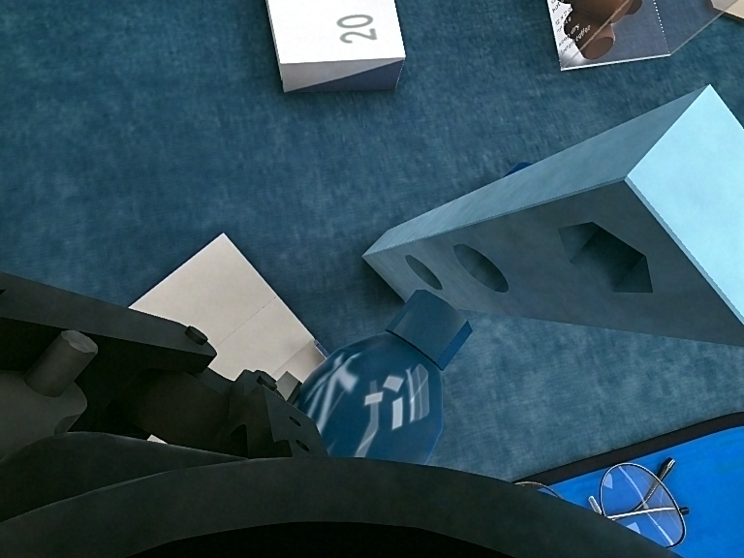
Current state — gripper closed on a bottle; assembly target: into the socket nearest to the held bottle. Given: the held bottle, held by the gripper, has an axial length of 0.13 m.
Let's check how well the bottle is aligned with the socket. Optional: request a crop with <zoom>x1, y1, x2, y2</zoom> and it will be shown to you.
<zoom>270, 220, 570, 520</zoom>
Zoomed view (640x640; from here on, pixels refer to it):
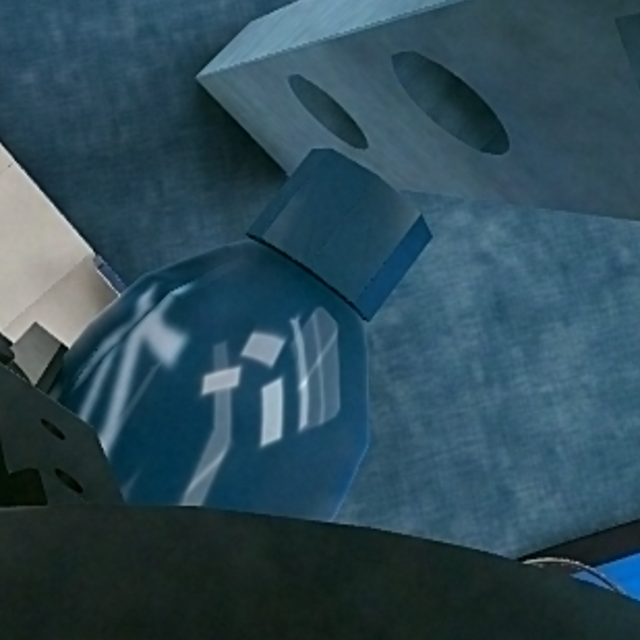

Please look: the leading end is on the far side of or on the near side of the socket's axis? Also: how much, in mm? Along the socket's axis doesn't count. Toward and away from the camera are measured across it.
near side, 3 mm

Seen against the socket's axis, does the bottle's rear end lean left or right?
right

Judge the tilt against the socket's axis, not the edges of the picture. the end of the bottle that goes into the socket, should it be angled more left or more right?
right
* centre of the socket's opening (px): (448, 103)
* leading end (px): (372, 191)
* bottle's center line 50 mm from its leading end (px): (161, 474)
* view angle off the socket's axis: 71 degrees
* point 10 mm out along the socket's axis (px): (405, 149)

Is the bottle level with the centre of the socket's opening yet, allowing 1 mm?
no
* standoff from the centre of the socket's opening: 19 mm
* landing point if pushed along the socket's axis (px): (456, 100)
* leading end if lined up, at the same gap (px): (365, 191)
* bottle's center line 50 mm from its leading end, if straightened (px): (131, 447)
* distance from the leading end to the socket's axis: 3 mm
